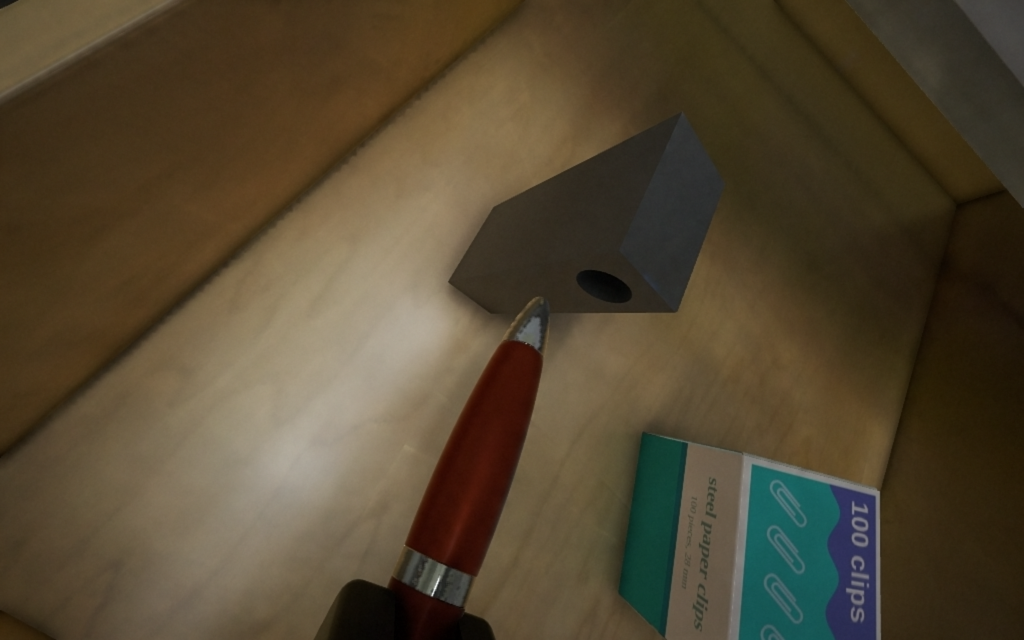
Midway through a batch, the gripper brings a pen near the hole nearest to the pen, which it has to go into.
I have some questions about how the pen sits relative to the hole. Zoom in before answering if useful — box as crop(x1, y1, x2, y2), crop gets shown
crop(370, 100, 770, 500)
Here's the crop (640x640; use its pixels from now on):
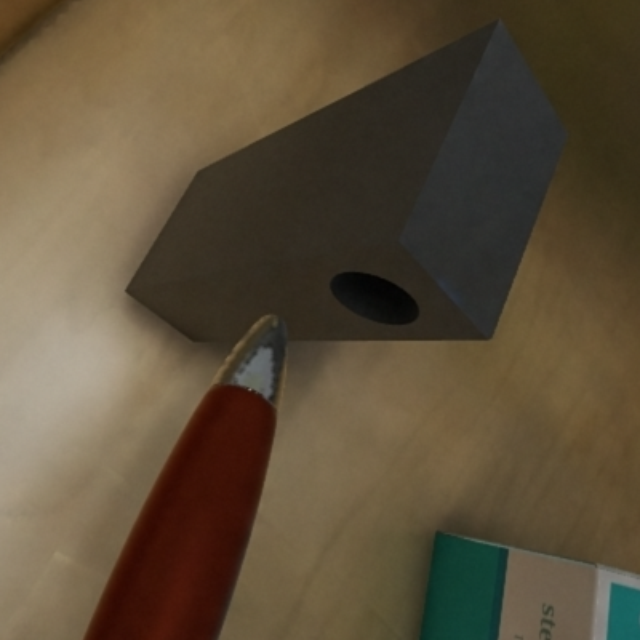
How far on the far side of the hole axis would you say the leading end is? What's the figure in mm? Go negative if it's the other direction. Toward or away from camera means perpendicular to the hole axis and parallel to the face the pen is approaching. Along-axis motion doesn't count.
-8
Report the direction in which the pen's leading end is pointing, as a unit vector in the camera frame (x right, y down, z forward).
[0.34, -0.76, 0.56]
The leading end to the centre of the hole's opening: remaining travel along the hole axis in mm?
14 mm
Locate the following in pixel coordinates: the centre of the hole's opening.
[373, 299]
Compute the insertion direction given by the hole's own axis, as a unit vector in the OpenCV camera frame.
[0.45, -0.85, 0.28]
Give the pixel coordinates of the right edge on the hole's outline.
[417, 319]
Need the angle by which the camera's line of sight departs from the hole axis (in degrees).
63°
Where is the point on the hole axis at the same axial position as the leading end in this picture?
[339, 374]
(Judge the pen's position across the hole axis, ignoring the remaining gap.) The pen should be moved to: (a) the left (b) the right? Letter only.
b
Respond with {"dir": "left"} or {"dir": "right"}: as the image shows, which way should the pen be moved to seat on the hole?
{"dir": "right"}
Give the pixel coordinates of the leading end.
[274, 322]
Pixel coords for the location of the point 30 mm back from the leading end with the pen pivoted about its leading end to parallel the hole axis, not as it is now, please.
[176, 513]
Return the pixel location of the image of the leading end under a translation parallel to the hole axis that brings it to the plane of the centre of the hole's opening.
[313, 244]
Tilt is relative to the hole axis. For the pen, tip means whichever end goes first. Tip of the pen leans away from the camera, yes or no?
Yes
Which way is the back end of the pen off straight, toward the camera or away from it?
Toward the camera, by 17°.
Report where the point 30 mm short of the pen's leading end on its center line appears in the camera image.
[198, 510]
